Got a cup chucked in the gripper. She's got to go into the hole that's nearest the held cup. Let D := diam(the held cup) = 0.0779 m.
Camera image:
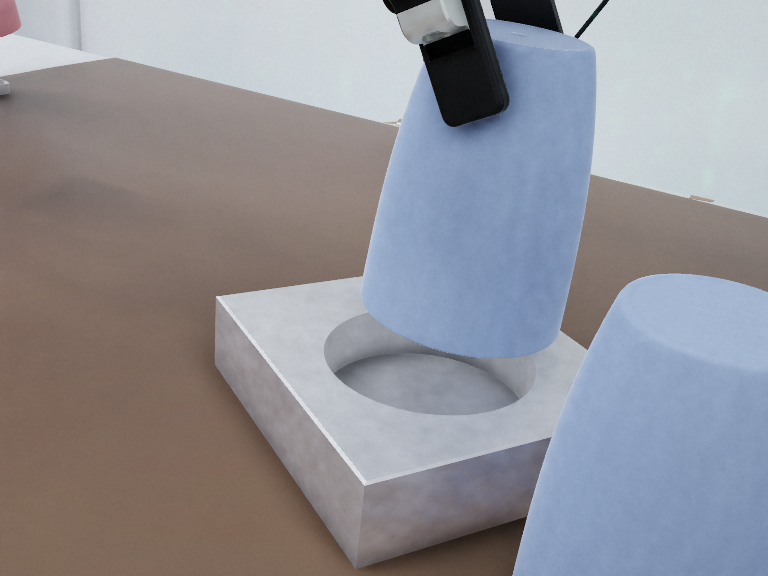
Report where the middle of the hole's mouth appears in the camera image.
(430, 356)
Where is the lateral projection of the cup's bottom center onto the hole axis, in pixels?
(435, 318)
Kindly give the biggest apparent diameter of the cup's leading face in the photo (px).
203
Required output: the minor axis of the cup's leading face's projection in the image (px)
86
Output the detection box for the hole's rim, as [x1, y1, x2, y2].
[324, 307, 535, 415]
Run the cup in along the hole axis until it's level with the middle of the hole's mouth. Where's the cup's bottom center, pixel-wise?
(454, 344)
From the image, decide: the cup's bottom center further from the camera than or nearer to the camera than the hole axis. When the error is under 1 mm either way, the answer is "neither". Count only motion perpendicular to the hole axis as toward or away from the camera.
Further
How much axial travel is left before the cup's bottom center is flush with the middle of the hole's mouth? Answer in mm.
16.3 mm
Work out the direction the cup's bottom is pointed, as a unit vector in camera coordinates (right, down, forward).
[-0.16, 0.89, 0.42]
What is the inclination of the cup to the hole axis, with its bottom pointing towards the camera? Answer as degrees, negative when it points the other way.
+1
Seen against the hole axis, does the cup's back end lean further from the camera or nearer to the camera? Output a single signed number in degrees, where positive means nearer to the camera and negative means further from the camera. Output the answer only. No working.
-1
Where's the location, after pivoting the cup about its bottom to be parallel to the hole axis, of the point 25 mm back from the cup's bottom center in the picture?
(468, 248)
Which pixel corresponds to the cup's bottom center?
(459, 307)
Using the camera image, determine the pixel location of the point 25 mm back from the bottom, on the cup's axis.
(472, 248)
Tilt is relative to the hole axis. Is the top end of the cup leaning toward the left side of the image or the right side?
Right side
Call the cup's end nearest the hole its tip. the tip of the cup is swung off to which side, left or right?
left
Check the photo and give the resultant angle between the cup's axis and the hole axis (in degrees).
4
